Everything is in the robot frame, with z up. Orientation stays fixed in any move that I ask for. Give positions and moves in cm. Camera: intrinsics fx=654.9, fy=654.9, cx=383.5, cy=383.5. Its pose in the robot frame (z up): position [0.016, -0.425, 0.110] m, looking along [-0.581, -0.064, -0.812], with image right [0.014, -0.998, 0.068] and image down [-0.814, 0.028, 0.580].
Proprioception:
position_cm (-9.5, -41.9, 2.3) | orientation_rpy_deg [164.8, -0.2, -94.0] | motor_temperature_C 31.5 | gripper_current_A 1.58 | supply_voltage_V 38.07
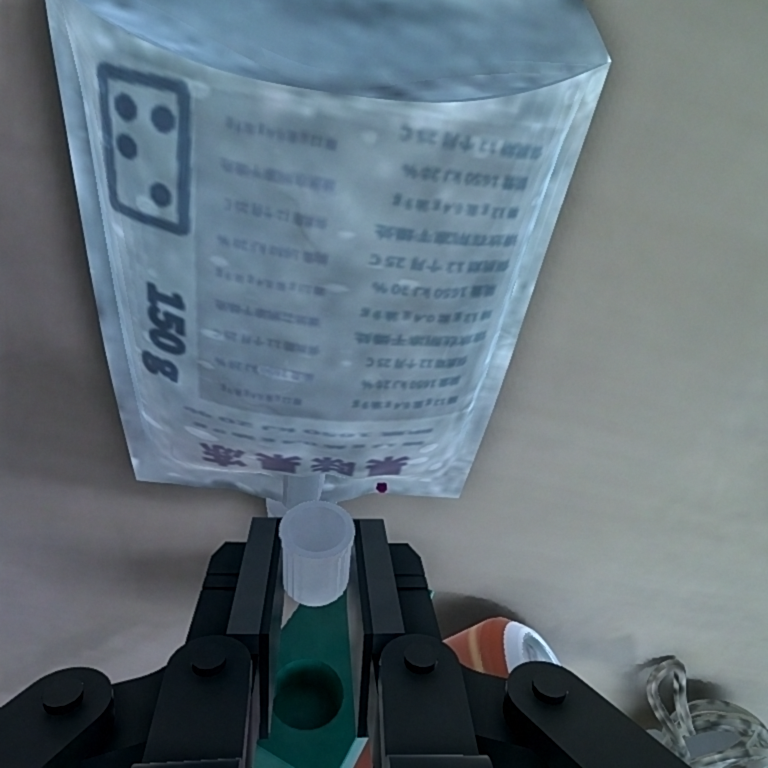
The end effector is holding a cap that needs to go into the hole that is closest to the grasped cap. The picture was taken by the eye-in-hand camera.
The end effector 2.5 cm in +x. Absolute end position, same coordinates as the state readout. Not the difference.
(-7.0, -41.9, 2.3)
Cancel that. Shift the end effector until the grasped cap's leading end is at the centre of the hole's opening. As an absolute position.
(-11.9, -41.6, 3.4)
